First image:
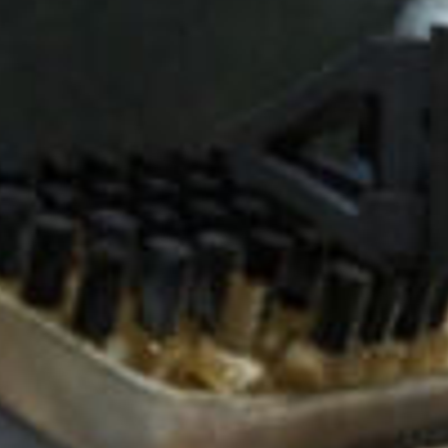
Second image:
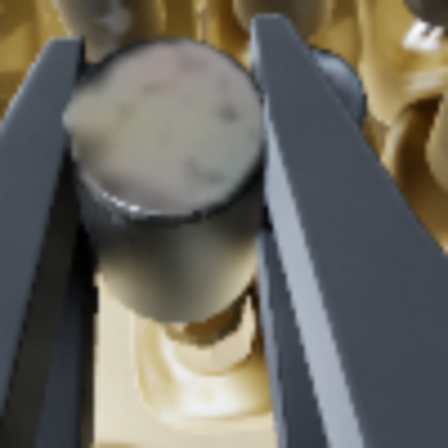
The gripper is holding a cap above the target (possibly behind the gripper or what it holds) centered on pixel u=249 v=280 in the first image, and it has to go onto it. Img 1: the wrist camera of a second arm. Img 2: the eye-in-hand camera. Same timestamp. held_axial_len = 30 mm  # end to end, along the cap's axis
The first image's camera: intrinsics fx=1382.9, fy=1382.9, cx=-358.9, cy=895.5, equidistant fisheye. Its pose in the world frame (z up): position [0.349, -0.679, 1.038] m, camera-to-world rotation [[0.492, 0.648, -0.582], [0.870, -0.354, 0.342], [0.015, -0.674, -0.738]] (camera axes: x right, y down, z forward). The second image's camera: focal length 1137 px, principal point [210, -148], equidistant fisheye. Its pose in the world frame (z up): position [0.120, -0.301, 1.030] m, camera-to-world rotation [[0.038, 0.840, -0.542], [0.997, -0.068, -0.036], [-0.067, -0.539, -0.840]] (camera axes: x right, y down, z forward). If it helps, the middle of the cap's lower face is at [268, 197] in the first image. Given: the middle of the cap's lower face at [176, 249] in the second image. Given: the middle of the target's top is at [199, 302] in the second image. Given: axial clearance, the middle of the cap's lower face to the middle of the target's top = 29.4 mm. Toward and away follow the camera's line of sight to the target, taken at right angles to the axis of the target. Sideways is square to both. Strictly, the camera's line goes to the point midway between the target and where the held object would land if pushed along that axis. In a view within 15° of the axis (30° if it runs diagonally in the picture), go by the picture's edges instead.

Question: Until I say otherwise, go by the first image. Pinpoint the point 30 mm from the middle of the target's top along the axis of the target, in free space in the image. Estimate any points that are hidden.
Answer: [269, 196]
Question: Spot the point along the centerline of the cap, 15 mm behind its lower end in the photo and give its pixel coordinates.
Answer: [276, 153]
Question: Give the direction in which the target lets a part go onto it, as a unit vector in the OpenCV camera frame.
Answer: [-0.02, 0.67, 0.74]
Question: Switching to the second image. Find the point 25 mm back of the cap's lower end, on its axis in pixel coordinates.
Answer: [168, 147]
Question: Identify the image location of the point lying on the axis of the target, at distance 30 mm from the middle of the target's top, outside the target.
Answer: [175, 248]
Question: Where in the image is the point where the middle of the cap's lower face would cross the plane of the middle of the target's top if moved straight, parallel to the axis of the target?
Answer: [199, 301]
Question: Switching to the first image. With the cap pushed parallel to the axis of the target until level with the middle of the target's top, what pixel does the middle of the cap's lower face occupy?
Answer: [248, 280]
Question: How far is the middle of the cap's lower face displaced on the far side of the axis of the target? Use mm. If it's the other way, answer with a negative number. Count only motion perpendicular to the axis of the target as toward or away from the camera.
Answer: 0
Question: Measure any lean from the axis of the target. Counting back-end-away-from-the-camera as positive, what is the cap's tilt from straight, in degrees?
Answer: 6.8 degrees
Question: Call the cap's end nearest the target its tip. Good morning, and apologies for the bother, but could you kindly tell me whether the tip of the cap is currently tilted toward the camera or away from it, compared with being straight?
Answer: Toward
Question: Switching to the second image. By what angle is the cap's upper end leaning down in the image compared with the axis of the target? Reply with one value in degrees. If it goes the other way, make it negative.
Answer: -6.0
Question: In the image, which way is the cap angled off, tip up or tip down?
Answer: Tip down
